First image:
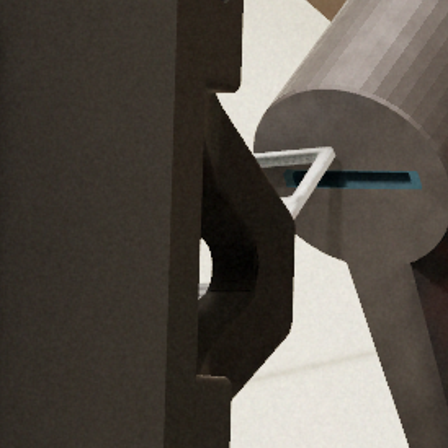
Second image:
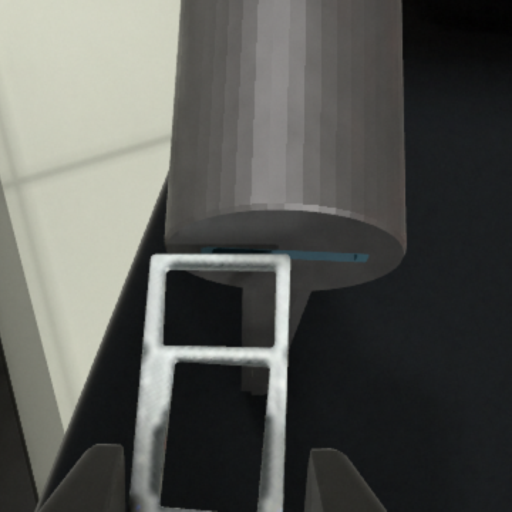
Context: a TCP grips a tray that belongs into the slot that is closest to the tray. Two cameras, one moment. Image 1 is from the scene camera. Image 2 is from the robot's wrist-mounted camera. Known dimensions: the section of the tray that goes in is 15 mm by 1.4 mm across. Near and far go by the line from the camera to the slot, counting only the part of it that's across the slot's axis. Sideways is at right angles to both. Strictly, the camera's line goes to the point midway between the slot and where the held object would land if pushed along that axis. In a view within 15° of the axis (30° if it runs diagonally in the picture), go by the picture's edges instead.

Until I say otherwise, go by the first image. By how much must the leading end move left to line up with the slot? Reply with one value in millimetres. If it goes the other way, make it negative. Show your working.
Leading end at (282, 154), slot at (351, 179)
Gap along the axis ≈ 2.1 mm
Pushed straight in, it lands at (289, 144)
Its miss has a component of 70.9 px left
Scale that way ≈ 8.3 px/mm
Offset = 70.9 / 8.3 = 8.5 mm
Final answer: -8.5

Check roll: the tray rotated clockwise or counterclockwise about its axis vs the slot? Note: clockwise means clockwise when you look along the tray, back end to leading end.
Counterclockwise

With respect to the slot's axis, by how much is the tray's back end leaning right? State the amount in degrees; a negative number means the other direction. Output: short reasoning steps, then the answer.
Leading end at (282, 154)
20 mm back along its center line: (216, 252)
If it were straight, that would be at (214, 248)
The difference has a component of 3.5 px right
At about 8.56 px/mm, that's 3.5 / 8.56 = 0.4 mm
Its back end leans asin(0.4 / 20) = 1° that way, so its leading end points left
Final answer: +1

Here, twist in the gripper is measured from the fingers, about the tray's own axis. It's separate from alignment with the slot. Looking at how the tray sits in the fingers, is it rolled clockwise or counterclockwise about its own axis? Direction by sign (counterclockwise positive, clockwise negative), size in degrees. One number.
+6
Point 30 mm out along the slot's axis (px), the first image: (251, 324)
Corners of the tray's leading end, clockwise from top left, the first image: (229, 154), (333, 145), (336, 154), (232, 162)
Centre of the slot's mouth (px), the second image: (284, 254)
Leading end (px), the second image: (220, 254)
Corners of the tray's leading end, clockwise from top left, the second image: (150, 251), (289, 253), (290, 257), (152, 255)
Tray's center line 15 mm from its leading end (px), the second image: (213, 396)
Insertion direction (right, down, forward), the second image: [0.04, -0.92, 0.38]
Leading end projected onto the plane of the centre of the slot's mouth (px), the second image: (221, 235)
